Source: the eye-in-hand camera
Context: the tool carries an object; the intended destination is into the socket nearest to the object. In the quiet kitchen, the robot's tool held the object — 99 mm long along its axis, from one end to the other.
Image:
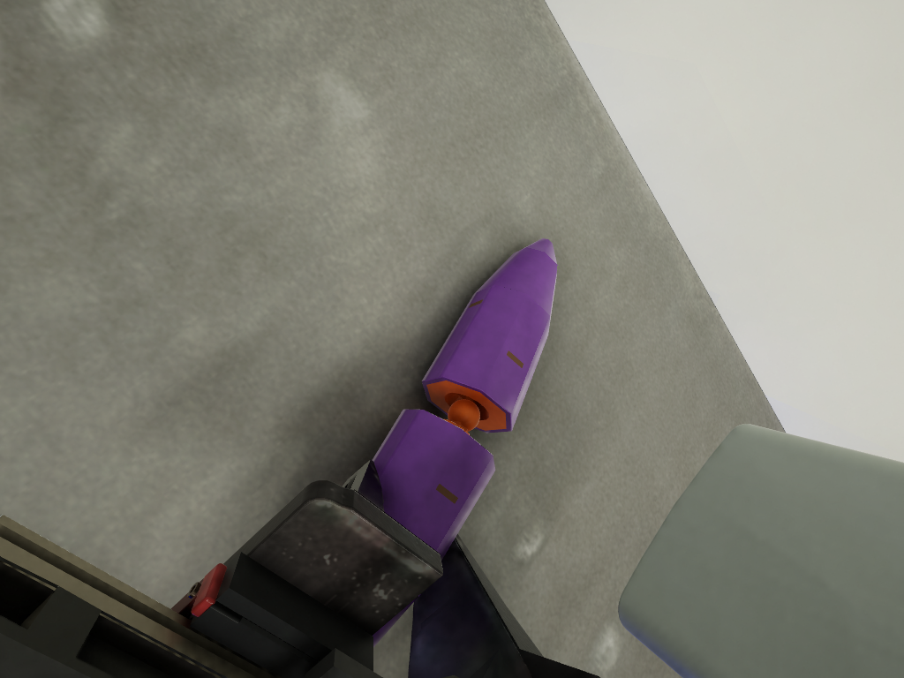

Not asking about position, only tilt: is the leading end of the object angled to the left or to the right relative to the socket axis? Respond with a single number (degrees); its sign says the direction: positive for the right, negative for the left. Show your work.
Leading end at [471, 402]
30 mm back along its center line: [426, 478]
If it were straight, that would be at [433, 481]
The difference has a component of 7.9 px to the left
At about 3.14 px/mm, that's 7.9 / 3.14 = 2.5 mm
Its back end leans asin(2.5 / 30) = 5° that way, so its leading end points to the right
=> 5
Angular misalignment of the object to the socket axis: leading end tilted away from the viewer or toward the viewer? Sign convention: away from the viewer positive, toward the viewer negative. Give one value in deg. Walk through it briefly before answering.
Leading end at [471, 402]
30 mm back along its center line: [426, 478]
If it were straight, that would be at [433, 481]
The difference has a component of 1.4 px away from the viewer
At about 0.75 px/mm, that's 1.4 / 0.75 = 1.9 mm
Its back end leans asin(1.9 / 30) = 4° that way, so its leading end points toward the viewer
=> -4
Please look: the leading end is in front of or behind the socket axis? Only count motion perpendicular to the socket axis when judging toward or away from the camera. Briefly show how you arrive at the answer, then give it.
Leading end at [471, 402], socket at [466, 406]
Gap along the axis ≈ 0.6 mm
Pushed straight in, it lands at [472, 401]
Its miss has a component of 7.5 px toward the viewer
Scale that way ≈ 1.09 px/mm
Offset = 7.5 / 1.09 = 6.9 mm
=> in front
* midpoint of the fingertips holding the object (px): [397, 500]
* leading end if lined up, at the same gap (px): [466, 407]
